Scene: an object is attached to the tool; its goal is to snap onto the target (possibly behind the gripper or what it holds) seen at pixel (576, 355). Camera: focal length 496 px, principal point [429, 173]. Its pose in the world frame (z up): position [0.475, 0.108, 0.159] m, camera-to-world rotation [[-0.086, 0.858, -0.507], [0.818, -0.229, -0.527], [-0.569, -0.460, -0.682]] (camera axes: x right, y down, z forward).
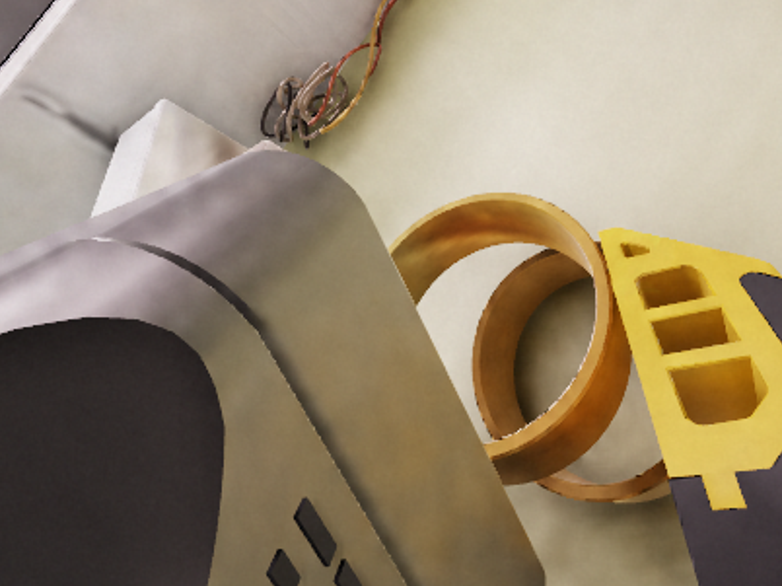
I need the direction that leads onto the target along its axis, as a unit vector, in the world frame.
[0.00, 0.00, -1.00]
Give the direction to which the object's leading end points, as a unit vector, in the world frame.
[0.15, -0.11, -0.98]
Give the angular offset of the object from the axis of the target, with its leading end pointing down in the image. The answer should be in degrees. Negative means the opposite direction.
+11
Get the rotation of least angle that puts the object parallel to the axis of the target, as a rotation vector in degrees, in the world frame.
[7, 8, 0]
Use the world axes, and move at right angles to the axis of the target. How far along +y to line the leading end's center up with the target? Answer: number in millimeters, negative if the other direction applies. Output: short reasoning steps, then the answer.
Move down in the image ≈ -6.1 mm, along [0.89, -0.46, 0.00]
Move farther from the camera ≈ -16.4 mm, along [-0.46, -0.89, 0.00]
y: -6.1 × -0.46 + -16.4 × -0.89 = 17.4 mm
=> +17.4
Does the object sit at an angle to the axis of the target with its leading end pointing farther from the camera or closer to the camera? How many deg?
Farther, 2 degrees
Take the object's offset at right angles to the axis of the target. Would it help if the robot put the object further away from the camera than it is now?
No
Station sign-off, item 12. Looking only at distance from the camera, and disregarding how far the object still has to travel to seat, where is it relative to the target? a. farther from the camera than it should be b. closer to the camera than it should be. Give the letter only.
a
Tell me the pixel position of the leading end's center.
[500, 341]
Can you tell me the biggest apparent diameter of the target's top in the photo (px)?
265 px
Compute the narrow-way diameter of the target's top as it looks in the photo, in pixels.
241 px
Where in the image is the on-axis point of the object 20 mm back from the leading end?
[471, 310]
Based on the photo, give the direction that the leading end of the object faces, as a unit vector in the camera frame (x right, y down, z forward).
[0.45, 0.60, 0.66]
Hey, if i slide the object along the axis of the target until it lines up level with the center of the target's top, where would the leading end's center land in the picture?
[517, 349]
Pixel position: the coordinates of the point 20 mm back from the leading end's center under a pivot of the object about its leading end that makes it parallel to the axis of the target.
[462, 322]
